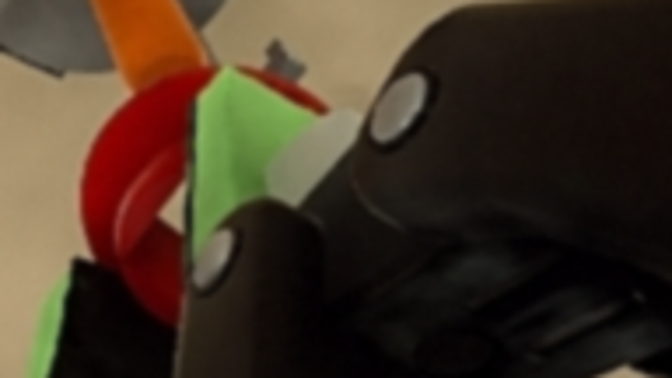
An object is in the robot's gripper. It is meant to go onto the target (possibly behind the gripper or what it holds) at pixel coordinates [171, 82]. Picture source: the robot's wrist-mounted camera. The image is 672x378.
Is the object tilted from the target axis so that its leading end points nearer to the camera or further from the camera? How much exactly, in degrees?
Further, 28°

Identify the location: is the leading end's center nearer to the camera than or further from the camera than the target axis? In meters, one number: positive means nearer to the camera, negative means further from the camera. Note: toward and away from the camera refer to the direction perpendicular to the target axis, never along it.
-0.0046

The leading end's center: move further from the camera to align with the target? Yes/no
No

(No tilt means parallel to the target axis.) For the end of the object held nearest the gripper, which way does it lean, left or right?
left
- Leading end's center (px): (229, 206)
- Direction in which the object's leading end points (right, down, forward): [0.15, -0.30, 0.94]
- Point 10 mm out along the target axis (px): (187, 117)
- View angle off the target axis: 34°
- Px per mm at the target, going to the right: 6.4

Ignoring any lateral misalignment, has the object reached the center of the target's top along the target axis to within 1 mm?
No
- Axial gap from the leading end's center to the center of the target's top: 0.0266 m
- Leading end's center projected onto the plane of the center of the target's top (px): (180, 104)
